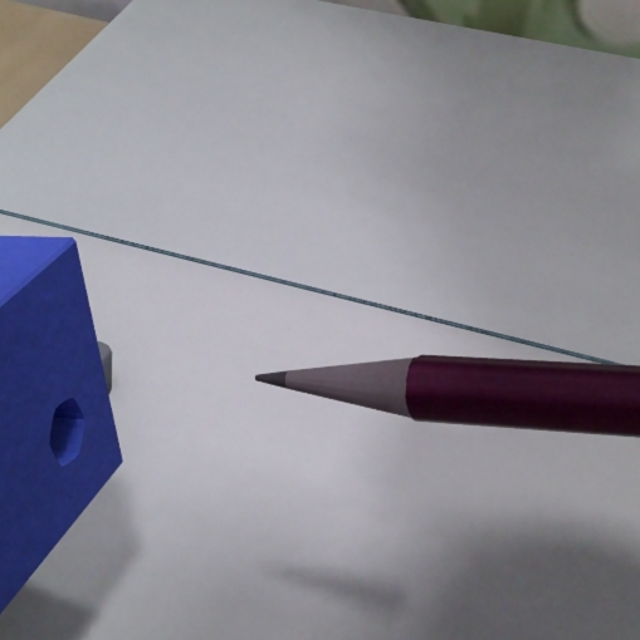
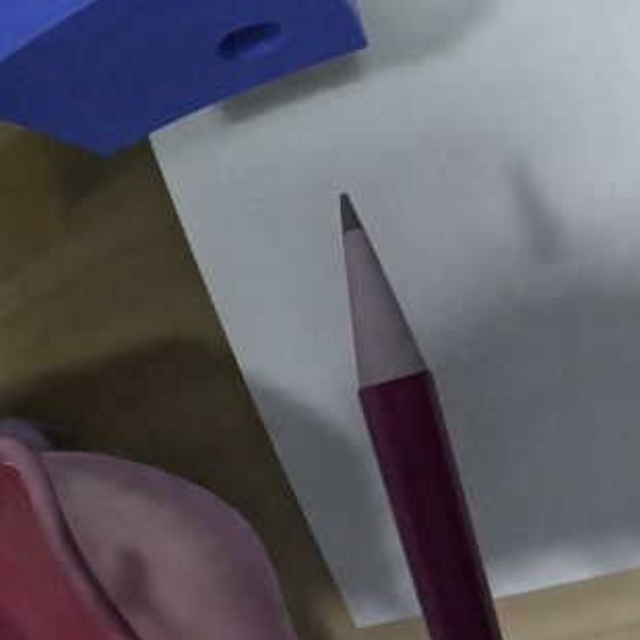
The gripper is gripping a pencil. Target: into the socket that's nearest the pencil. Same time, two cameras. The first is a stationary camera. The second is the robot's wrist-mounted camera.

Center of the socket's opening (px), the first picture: [67, 431]
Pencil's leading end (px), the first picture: [256, 377]
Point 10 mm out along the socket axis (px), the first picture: [132, 437]
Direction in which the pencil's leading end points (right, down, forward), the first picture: [-0.91, -0.05, 0.41]
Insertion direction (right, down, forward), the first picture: [-0.91, -0.06, 0.40]
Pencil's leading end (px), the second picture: [343, 194]
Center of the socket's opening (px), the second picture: [252, 42]
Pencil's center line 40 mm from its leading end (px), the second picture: [440, 544]
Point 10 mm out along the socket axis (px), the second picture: [269, 106]
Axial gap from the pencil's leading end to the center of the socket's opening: 26 mm
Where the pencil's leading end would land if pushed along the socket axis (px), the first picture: [80, 365]
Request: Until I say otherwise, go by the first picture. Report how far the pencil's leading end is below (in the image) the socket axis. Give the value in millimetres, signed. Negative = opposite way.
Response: -9
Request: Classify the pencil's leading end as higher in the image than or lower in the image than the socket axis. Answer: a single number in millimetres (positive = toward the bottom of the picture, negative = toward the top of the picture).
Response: -9
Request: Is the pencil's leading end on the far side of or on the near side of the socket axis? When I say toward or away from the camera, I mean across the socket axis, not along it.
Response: Far side
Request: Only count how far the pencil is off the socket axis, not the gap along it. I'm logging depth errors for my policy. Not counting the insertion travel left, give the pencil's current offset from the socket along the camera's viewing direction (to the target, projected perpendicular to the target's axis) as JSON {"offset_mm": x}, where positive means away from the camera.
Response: {"offset_mm": 2}
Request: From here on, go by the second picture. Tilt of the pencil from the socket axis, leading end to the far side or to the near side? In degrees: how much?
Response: Far side, 1°
